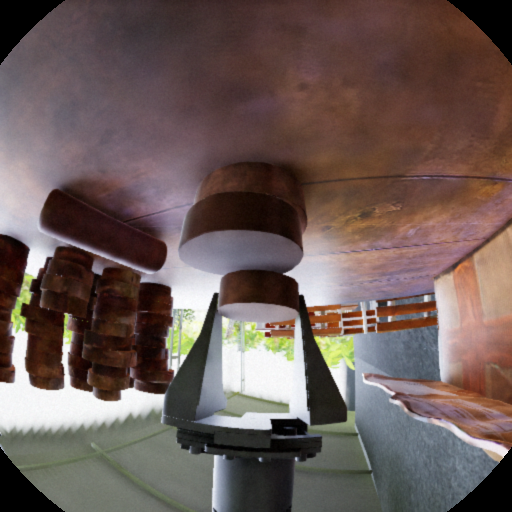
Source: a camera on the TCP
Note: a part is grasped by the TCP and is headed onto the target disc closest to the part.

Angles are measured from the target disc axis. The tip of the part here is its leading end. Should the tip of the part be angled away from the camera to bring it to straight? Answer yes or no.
no
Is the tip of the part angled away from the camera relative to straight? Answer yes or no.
yes
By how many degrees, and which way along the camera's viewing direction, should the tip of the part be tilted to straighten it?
6° toward the camera
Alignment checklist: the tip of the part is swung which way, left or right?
right
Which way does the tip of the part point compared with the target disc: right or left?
Right
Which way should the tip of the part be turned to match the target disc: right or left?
Left
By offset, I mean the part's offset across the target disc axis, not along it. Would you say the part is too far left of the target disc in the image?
No
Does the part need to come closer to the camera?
Yes.
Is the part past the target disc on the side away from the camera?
Yes
